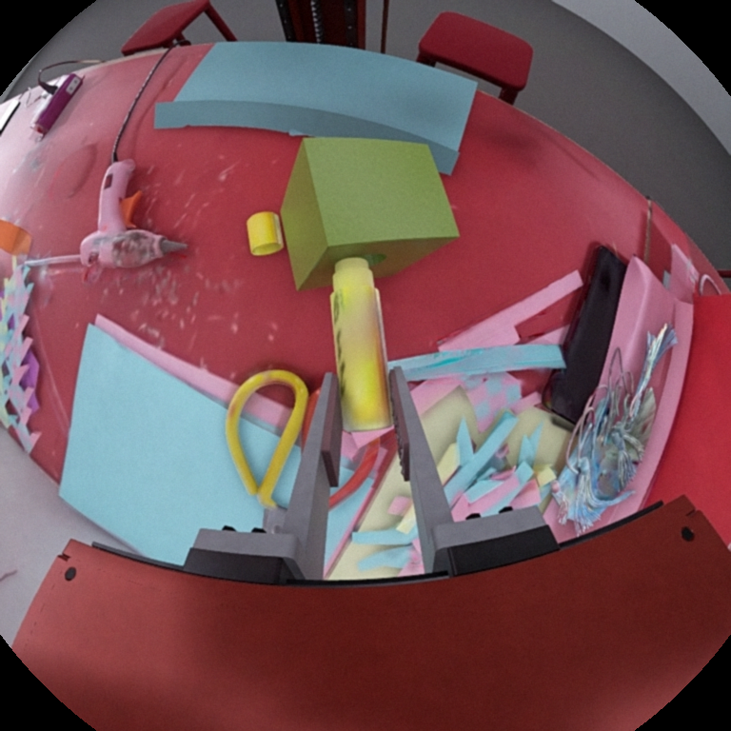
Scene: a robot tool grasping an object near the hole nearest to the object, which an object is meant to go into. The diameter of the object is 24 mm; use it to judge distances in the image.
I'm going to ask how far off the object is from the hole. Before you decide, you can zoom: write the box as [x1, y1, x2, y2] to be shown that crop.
[220, 200, 440, 420]
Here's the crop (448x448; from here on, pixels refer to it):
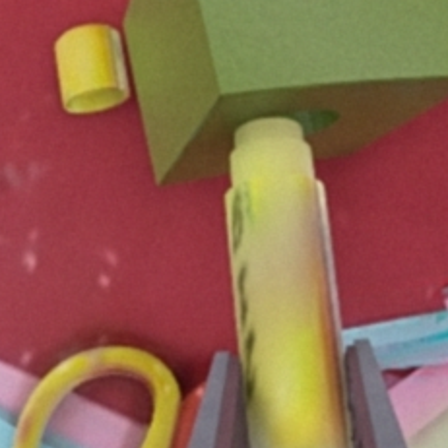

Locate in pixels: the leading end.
(268, 133)

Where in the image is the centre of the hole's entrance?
(289, 127)

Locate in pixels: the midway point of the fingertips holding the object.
(296, 384)

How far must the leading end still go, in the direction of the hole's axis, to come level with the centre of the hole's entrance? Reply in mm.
2.3 mm

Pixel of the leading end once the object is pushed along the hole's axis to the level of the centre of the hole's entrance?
(266, 125)

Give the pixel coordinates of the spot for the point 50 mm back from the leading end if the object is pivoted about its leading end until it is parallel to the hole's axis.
(315, 325)

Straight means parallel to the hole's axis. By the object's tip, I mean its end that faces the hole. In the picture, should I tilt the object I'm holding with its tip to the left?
Yes

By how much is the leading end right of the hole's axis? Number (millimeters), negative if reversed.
-5.6

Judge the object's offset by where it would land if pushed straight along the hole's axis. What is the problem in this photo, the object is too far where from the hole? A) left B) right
A

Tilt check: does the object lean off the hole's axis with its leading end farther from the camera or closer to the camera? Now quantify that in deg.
Farther, 12.1°

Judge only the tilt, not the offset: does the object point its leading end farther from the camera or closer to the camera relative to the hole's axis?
Farther

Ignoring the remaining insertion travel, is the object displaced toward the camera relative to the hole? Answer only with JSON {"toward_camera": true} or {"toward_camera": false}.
{"toward_camera": true}

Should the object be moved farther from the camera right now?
Yes
